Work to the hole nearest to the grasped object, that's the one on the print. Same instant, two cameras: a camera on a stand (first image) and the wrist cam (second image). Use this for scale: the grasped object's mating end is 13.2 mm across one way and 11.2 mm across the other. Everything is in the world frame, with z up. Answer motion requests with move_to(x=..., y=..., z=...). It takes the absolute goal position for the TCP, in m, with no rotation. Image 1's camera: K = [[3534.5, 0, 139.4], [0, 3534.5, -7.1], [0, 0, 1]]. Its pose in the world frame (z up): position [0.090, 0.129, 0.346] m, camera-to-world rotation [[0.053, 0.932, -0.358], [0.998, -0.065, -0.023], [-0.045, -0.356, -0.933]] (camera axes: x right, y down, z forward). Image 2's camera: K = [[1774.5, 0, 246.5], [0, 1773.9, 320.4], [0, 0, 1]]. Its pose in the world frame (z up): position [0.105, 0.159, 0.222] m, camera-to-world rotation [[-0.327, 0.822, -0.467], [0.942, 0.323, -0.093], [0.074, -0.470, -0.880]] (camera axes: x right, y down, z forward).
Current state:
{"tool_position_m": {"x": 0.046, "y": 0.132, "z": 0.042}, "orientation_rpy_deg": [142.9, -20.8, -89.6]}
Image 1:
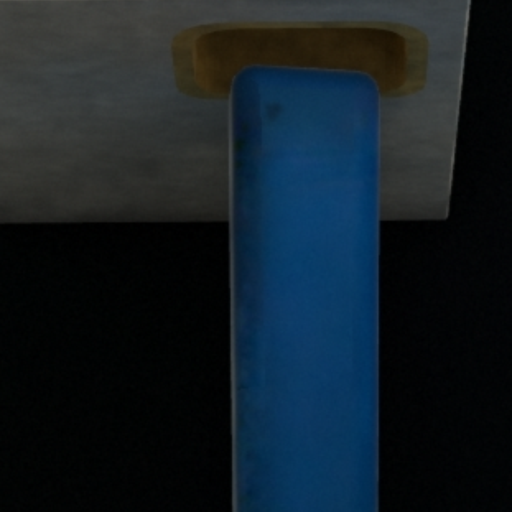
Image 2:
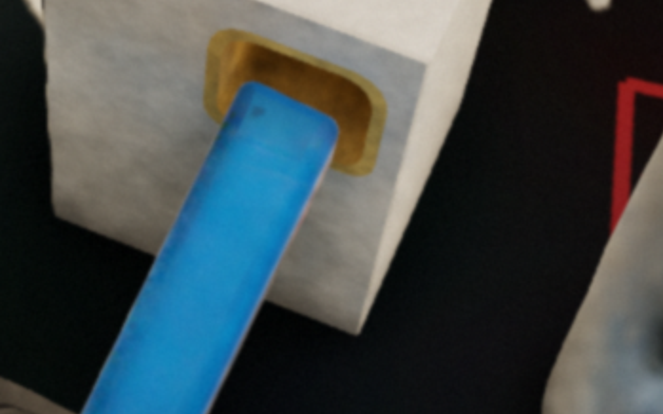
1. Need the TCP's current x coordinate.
0.046
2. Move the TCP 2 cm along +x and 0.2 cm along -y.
move_to(x=0.066, y=0.130, z=0.042)
